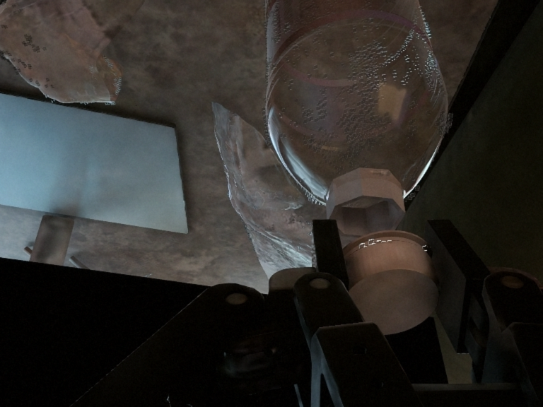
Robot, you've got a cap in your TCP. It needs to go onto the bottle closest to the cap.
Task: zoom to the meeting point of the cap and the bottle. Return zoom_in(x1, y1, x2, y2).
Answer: zoom_in(250, 130, 490, 370)
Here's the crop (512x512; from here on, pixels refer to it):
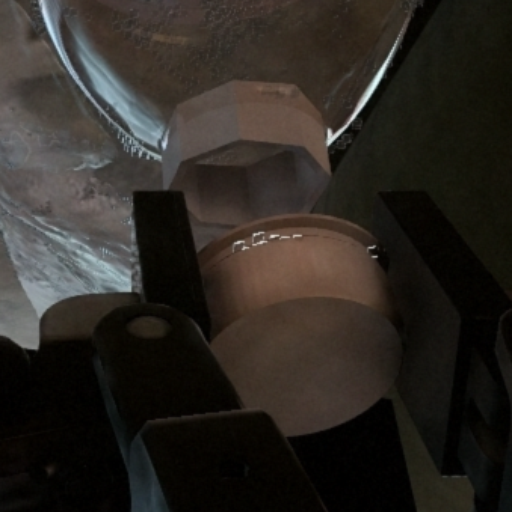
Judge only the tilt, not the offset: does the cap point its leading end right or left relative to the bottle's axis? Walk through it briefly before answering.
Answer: Leading end at (280, 294)
10 mm back along its center line: (297, 348)
If it were straight, that would be at (289, 360)
The difference has a component of 9.0 px right
At about 7.78 px/mm, that's 9.0 / 7.78 = 1.2 mm
Its back end leans asin(1.2 / 10) = 7° that way, so its leading end points left
Final answer: left
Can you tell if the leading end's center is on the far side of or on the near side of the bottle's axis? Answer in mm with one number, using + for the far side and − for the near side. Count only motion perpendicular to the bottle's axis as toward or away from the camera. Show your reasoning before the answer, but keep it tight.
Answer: Leading end at (280, 294), bottle at (246, 188)
Gap along the axis ≈ 21.3 mm
Pushed straight on, it lands at (264, 168)
Its miss has a component of 17.6 px to the near side
Scale that way ≈ 3.82 px/mm
Offset = 17.6 / 3.82 = 4.6 mm
Final answer: -4.6
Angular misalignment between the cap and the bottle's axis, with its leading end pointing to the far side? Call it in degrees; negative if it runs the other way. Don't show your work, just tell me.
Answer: 15
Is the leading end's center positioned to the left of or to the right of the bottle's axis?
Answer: right
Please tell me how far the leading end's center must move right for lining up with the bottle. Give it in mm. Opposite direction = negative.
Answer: -2.9
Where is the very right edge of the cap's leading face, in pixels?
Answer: (392, 273)
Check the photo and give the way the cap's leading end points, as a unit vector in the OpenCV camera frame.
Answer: [-0.06, -0.62, 0.79]
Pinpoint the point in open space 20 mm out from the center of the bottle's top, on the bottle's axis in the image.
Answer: (260, 304)
